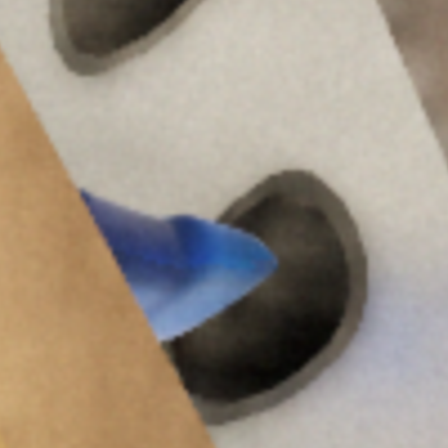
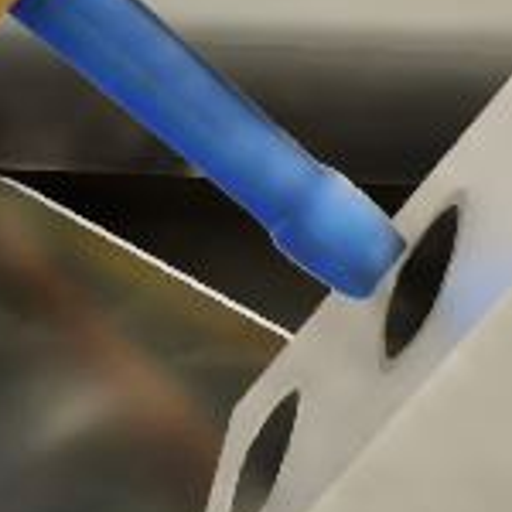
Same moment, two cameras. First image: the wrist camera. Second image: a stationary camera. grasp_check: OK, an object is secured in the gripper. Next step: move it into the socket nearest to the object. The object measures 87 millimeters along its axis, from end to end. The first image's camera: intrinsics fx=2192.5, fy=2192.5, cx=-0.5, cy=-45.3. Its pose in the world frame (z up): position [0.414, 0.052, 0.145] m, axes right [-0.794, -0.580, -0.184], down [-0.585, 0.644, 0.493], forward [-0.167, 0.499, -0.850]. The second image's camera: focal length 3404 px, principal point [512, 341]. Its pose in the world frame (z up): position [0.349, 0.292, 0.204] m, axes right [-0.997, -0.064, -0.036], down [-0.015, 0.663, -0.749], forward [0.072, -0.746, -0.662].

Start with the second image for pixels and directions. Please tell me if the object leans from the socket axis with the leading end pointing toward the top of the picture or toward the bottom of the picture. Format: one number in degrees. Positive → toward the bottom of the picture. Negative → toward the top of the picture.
12
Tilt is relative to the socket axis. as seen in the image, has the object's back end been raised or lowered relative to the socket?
it's been raised.
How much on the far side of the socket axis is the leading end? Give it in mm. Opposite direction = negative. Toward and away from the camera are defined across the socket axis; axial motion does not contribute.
0.0
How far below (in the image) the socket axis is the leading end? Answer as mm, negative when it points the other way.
0.5
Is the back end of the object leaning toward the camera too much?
No
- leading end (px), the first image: [224, 293]
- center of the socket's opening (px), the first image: [254, 301]
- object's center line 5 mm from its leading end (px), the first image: [174, 283]
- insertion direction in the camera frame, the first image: [0.74, 0.23, 0.63]
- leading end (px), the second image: [392, 278]
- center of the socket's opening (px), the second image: [418, 284]
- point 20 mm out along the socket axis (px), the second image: [165, 148]
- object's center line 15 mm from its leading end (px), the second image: [226, 138]
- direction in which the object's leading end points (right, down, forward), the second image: [0.74, 0.62, 0.25]
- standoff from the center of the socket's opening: 1.9 mm
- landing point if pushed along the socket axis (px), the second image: [415, 290]
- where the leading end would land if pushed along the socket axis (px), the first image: [248, 298]
